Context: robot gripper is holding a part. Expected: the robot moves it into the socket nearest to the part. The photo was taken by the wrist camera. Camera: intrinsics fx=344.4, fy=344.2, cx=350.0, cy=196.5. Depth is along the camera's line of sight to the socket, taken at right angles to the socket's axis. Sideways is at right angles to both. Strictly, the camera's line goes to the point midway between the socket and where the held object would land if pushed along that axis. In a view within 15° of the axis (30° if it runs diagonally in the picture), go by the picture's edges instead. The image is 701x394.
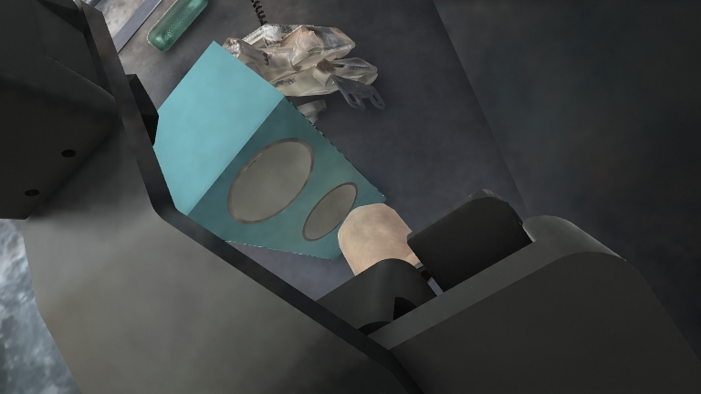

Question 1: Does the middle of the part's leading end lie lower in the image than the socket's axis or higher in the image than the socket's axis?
Higher
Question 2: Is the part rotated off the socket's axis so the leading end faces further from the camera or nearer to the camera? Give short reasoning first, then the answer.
If it were straight, the part would be seen about 69° from end-on
It's seen about 63° from end-on
Its back end leans 69 - 63 = 6° nearer to the camera, so its leading end points further from the camera
So: Further
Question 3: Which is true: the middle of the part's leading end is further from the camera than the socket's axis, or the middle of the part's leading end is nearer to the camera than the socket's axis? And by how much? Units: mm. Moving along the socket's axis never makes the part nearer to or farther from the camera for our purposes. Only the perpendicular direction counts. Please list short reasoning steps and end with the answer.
Leading end at (356, 212), socket at (331, 212)
Gap along the axis ≈ 9.6 mm
Pushed straight in, it lands at (342, 200)
Its miss has a component of 0.5 px further from the camera
Scale that way ≈ 0.84 px/mm
Offset = 0.5 / 0.84 = 0.6 mm
So: 0.6 mm further
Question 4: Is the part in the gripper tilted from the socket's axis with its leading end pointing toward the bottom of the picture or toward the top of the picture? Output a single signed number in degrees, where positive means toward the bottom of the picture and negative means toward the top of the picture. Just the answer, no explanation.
-13
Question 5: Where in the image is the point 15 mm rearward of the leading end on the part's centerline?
(372, 237)
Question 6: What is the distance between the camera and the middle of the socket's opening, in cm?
16.7 cm
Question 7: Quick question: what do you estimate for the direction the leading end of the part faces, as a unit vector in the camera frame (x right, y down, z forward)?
[-0.49, -0.72, 0.49]
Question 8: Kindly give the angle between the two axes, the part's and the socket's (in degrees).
15
